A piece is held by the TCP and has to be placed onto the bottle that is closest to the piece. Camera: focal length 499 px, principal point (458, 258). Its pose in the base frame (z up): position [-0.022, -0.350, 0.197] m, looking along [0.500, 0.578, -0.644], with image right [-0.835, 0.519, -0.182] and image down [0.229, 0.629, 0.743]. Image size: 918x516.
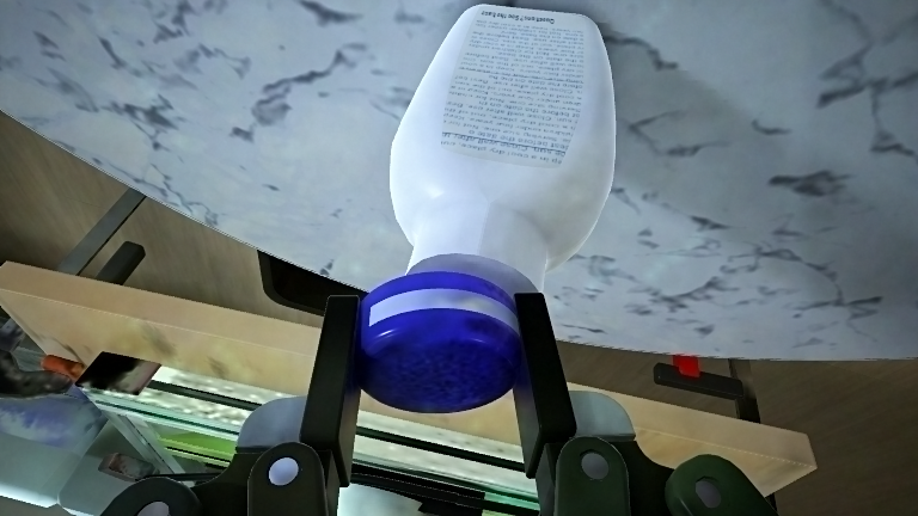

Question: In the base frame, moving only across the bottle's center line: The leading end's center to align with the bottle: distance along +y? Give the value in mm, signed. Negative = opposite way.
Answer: 4.1
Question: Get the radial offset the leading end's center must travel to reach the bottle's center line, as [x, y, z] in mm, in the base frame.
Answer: [-5.8, 4.1, 0.0]
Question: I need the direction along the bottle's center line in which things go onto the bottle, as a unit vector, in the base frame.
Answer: [0.00, 0.00, -1.00]
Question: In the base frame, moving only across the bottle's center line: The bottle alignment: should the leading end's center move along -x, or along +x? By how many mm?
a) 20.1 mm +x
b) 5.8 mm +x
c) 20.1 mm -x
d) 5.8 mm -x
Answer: d
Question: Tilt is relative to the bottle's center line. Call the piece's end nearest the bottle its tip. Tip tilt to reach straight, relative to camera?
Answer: 3° toward the camera.
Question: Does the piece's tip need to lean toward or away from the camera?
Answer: It needs to lean toward the camera.
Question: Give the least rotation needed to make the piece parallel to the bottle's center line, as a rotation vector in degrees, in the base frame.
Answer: [6, 12, 0]
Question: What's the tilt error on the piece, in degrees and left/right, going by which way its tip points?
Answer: 13° left
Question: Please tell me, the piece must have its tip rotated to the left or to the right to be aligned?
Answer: To the right.
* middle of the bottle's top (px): (471, 300)
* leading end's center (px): (437, 321)
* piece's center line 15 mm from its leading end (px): (438, 376)
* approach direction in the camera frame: [0.18, -0.74, 0.64]
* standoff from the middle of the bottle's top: 8.2 mm
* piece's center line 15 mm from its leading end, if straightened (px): (423, 375)
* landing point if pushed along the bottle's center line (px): (444, 295)
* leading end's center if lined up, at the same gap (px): (465, 327)
